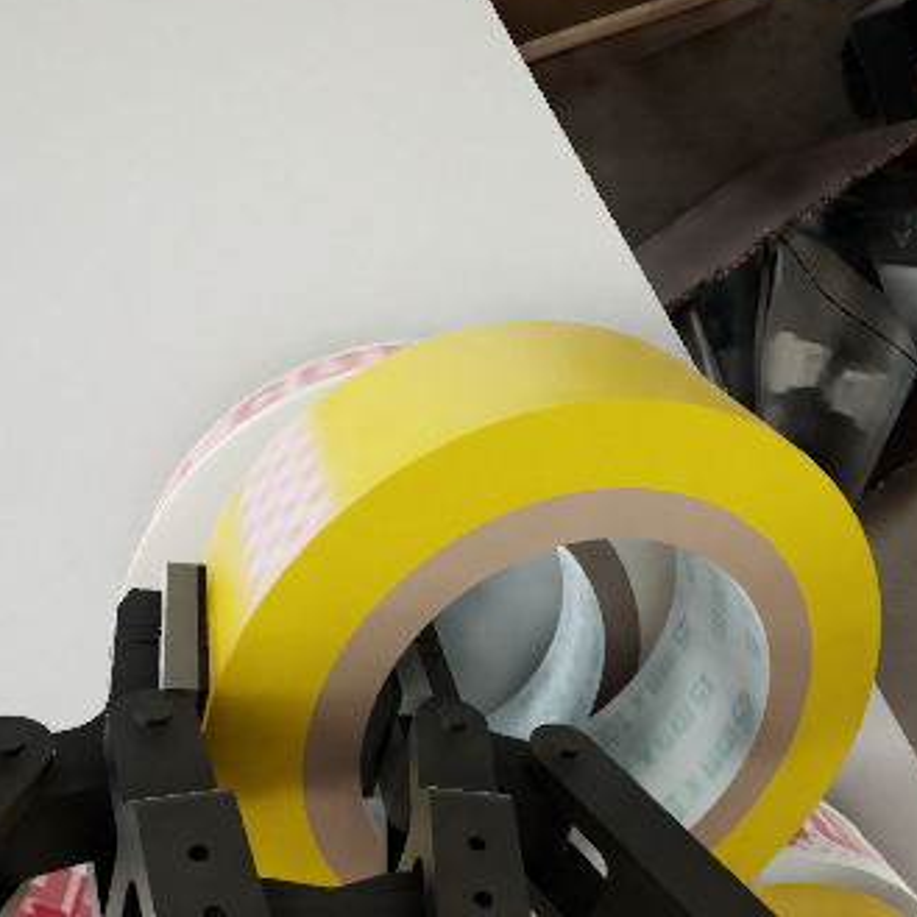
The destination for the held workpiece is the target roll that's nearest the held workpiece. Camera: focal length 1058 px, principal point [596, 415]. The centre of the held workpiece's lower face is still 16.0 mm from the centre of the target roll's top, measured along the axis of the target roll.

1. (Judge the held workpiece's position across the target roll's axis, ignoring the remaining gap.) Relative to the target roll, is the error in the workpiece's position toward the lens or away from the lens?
Toward the lens

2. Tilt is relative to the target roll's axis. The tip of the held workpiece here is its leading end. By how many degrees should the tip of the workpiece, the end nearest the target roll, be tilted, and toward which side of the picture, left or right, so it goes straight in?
2° to the right

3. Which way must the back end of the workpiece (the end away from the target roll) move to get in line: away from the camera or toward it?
Toward it

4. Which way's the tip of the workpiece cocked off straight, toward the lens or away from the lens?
Toward
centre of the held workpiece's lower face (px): [510, 607]
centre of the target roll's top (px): [441, 665]
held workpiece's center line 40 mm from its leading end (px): [575, 724]
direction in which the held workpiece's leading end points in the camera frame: [-0.36, -0.37, 0.85]
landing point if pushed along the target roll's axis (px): [497, 582]
